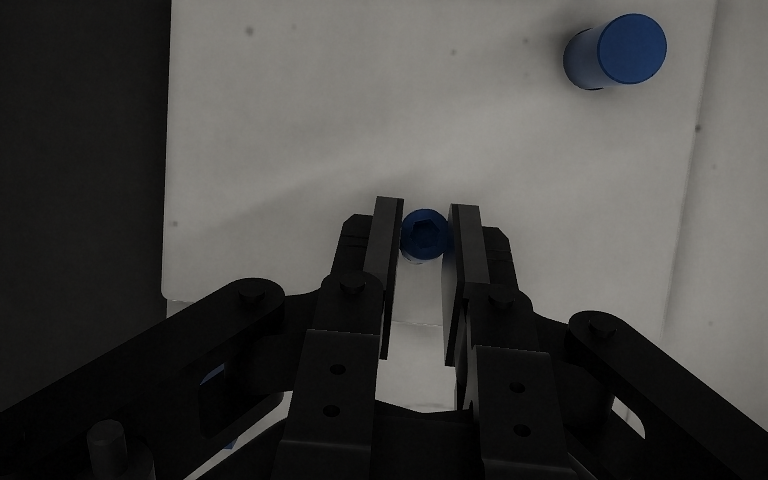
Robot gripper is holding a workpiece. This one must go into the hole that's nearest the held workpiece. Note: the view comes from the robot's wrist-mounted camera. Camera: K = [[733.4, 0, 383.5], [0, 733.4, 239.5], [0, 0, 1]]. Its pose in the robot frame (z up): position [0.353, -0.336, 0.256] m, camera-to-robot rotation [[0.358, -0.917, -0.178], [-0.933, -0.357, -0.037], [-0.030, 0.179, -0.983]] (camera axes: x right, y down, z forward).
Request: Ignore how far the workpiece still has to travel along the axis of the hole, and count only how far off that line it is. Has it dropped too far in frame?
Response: No
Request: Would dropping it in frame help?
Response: Yes
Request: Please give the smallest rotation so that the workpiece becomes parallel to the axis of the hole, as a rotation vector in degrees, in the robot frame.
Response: [2, -17, 0]
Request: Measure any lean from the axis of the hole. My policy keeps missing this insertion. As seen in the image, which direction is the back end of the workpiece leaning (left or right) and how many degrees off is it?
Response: Right, 4 degrees
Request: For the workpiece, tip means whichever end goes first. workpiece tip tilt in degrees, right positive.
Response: -4
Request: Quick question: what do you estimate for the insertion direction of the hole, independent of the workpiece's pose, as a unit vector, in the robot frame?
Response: [0.00, 0.00, -1.00]
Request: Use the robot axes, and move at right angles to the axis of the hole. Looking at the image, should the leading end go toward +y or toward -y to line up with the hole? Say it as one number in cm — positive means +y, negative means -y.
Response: -0.2
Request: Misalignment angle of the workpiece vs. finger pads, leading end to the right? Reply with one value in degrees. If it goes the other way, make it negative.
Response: -3
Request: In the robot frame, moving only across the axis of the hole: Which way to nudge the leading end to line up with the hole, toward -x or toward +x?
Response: -x
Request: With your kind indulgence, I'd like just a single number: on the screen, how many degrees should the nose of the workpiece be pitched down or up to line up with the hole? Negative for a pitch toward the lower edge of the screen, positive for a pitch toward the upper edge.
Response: +16°
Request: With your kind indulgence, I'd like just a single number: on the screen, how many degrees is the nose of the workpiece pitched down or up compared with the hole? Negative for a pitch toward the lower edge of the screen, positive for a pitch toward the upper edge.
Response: -16°
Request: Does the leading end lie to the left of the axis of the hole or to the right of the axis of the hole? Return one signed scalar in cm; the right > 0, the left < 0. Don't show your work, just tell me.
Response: -0.1
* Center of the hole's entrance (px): x=416, y=249
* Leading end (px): x=414, y=247
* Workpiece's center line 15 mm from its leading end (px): x=419, y=241
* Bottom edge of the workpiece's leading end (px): x=414, y=261
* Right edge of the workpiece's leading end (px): x=429, y=247
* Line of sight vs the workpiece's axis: 8 degrees
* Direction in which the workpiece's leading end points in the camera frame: [-0.05, 0.11, 0.99]
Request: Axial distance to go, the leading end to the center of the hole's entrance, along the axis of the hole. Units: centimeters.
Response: Unclear from nearly end-on: roughly 0 to 2.2 cm. A look from the side would settle it.
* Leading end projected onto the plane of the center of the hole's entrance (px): x=414, y=240
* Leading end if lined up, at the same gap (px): x=416, y=256
